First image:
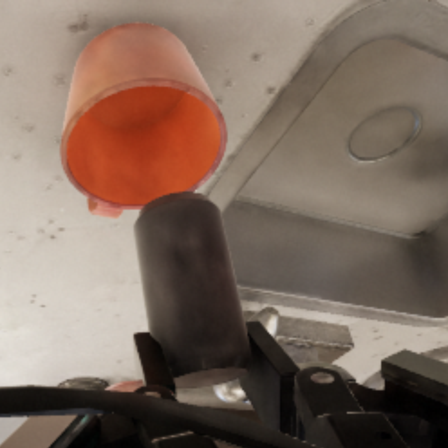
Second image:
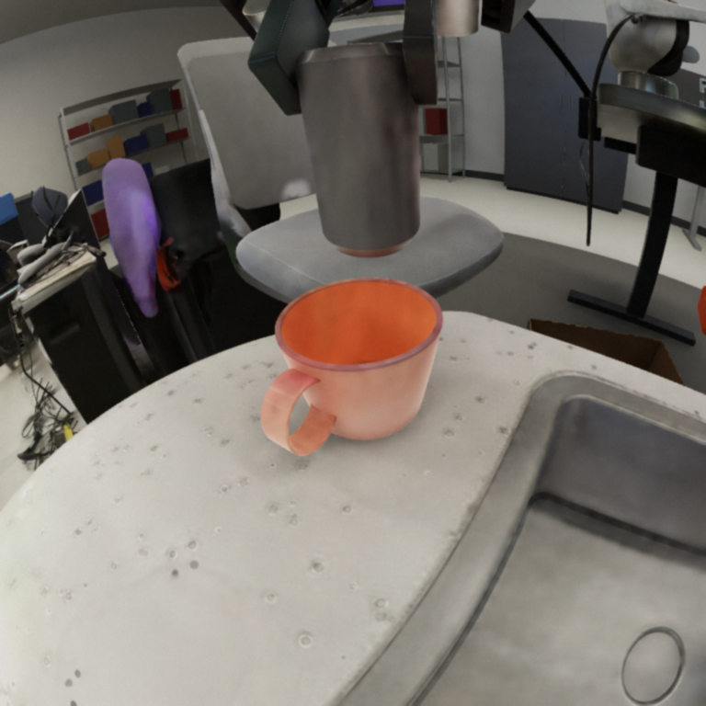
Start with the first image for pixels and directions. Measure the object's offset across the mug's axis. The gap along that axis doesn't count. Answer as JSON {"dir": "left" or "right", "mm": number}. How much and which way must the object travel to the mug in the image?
{"dir": "left", "mm": 7}
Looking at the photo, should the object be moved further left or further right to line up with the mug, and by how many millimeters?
Further left, 7 mm
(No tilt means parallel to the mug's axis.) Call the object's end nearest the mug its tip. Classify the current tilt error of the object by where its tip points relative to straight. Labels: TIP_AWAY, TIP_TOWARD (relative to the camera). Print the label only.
TIP_TOWARD
